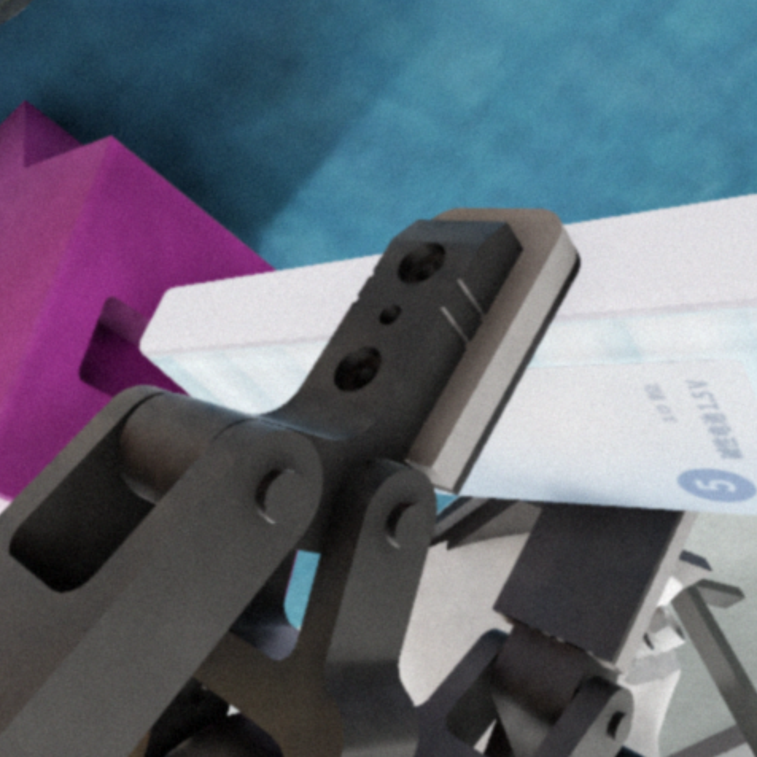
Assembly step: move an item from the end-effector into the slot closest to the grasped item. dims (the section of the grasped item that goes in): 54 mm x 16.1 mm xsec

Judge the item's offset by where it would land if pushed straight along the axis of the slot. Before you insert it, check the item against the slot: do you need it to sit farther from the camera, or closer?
Farther
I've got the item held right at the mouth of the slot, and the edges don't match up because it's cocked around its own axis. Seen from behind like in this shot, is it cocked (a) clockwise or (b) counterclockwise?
a
